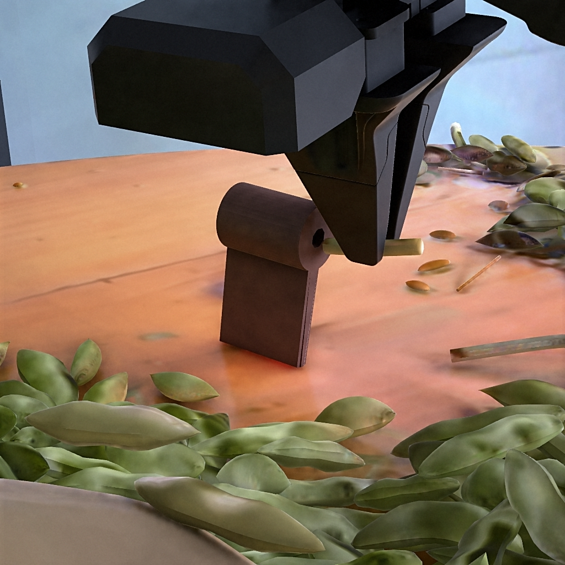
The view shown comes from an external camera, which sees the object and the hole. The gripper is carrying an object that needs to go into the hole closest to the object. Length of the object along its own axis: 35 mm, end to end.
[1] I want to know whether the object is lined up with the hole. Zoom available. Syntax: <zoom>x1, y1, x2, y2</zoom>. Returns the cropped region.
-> <zoom>290, 190, 430, 330</zoom>
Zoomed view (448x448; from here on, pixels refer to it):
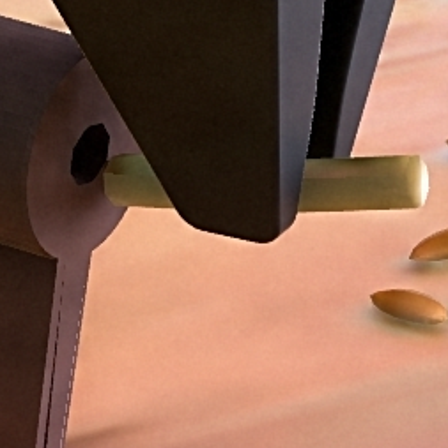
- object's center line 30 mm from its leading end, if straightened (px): (373, 253)
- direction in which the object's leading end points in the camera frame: [-0.82, -0.02, 0.58]

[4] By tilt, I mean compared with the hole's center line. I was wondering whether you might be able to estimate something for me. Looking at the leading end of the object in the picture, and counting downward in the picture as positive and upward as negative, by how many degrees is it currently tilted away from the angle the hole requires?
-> +13°

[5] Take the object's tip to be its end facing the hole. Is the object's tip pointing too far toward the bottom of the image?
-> Yes
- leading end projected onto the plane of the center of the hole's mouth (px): (103, 175)
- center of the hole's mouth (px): (90, 154)

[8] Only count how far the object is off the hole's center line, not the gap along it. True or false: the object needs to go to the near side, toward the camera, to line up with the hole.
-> True

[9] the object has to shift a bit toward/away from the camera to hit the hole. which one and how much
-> toward, 4 mm
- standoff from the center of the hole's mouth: 2 mm
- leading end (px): (117, 179)

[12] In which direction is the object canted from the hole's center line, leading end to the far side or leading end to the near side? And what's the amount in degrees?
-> far side, 4 degrees
